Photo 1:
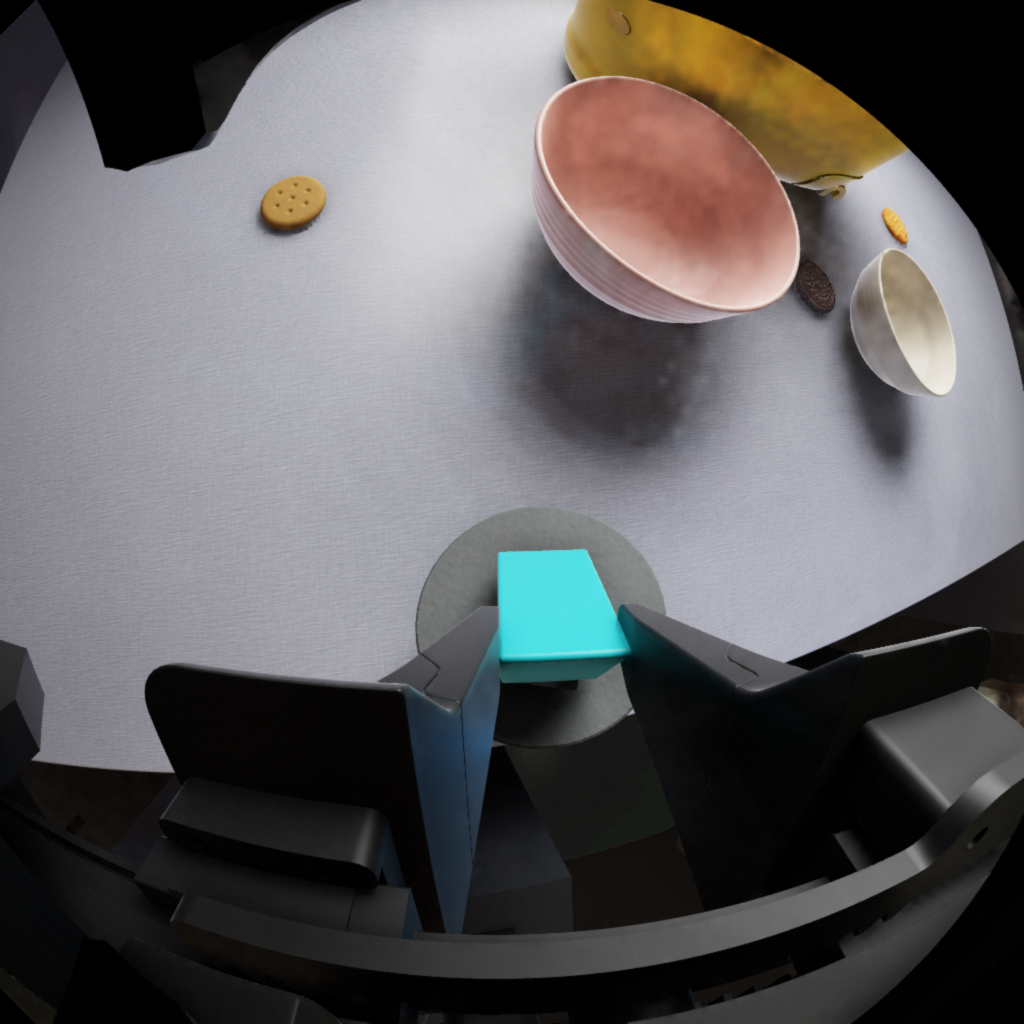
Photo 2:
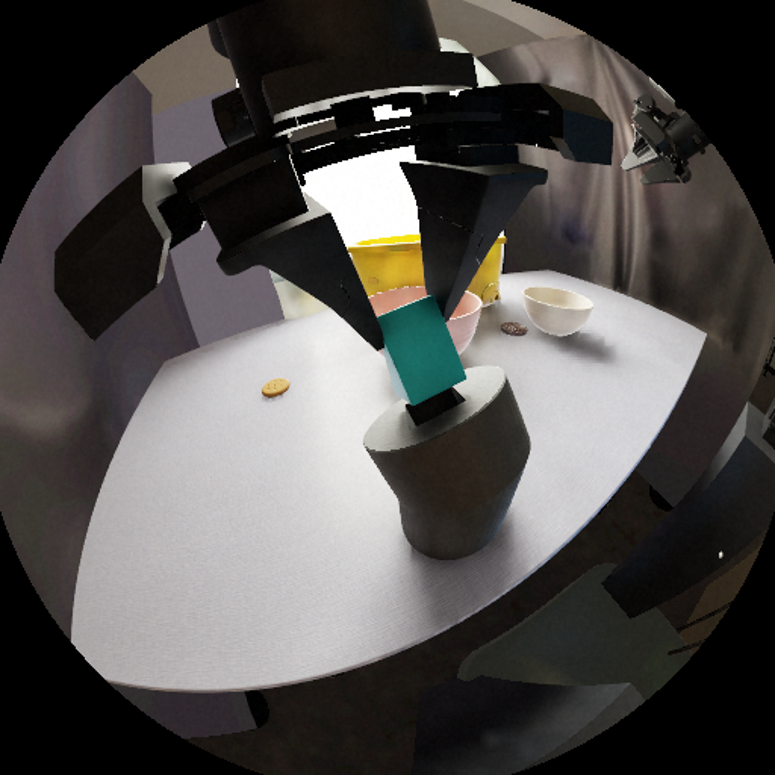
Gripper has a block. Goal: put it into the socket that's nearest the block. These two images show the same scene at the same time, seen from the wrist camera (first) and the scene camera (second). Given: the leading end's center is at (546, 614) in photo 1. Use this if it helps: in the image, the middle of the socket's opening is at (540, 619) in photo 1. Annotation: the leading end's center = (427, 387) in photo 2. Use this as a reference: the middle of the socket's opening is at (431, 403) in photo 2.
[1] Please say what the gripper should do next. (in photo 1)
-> Tilt the block's rear end 5° left, pivoting on its leading end. Turn it 12° clockwise, as seen from its rear end. Shift the block 1.9 mm left and 0.6 mm up in the image. Then guide it straight in.
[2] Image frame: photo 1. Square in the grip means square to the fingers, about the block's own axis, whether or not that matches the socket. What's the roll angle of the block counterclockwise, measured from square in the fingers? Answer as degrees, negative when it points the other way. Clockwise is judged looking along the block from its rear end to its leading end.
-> +1
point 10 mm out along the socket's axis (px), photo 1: (539, 611)
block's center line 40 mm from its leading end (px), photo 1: (559, 567)
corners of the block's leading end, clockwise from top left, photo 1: (497, 553), (586, 550), (598, 678), (500, 683)
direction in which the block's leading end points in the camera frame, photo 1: [-0.01, 0.46, 0.89]
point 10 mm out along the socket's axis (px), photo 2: (422, 386)
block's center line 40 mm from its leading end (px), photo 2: (395, 314)
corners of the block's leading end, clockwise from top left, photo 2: (394, 394), (438, 373), (468, 379), (412, 406)
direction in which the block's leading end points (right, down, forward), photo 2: [0.40, 0.90, 0.17]
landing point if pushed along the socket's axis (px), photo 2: (434, 401)
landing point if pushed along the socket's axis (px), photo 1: (546, 621)
